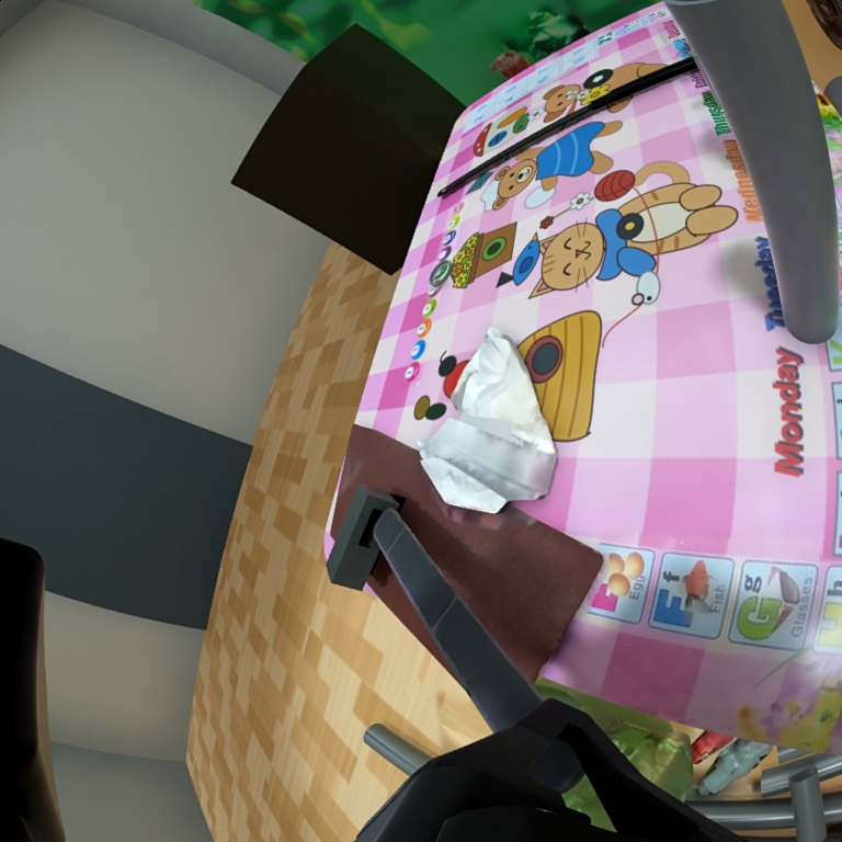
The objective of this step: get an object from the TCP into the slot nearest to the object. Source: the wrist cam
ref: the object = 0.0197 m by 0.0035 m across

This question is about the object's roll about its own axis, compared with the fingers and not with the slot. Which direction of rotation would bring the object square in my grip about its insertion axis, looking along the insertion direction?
Counterclockwise
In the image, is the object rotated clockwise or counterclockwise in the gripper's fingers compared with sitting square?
clockwise
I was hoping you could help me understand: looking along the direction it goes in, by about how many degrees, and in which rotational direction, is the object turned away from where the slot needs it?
10° clockwise
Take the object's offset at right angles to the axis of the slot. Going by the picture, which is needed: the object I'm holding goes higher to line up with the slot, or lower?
lower
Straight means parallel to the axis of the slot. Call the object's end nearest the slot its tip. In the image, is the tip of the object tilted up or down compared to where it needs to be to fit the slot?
up
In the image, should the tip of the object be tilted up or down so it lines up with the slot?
down
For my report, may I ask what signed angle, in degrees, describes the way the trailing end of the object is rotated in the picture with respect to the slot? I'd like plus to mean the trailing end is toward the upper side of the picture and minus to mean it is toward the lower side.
-5°
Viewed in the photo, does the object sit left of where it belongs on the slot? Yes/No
No
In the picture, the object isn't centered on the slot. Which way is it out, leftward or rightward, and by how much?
Rightward, 5.8 mm
